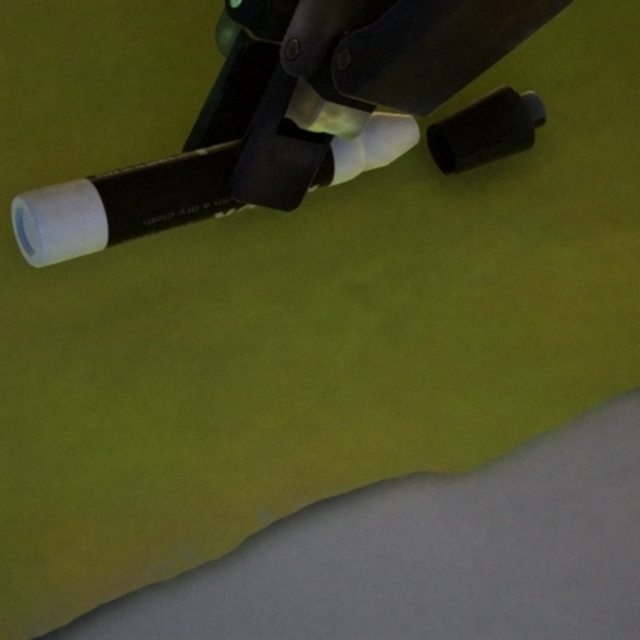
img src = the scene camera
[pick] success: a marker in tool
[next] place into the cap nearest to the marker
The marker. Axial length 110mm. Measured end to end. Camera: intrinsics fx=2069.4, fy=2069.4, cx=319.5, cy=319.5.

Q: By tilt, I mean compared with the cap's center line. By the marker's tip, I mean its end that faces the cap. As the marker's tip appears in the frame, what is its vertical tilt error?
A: Tip tilted down

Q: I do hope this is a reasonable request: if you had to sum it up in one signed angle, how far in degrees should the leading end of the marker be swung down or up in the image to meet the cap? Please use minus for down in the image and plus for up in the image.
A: +8°

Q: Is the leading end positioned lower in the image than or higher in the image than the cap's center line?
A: higher

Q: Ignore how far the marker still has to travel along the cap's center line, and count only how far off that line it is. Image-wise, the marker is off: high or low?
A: High

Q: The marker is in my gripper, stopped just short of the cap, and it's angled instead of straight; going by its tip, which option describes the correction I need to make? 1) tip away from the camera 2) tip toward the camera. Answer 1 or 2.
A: 2

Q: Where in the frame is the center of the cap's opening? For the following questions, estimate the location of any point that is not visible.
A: (442, 150)

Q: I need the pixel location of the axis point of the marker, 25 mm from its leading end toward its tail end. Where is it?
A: (329, 151)

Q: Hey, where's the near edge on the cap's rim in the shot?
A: (451, 146)

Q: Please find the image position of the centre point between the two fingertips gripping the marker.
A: (238, 185)

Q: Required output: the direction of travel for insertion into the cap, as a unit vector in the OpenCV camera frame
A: [0.86, -0.40, 0.30]

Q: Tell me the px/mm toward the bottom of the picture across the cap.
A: 3.8

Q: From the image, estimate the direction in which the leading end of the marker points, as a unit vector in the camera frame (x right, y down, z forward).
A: [0.87, -0.26, 0.42]

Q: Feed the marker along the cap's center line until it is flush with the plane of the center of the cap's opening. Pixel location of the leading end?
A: (428, 122)

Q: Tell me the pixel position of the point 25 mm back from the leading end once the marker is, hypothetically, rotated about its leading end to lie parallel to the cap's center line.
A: (329, 166)
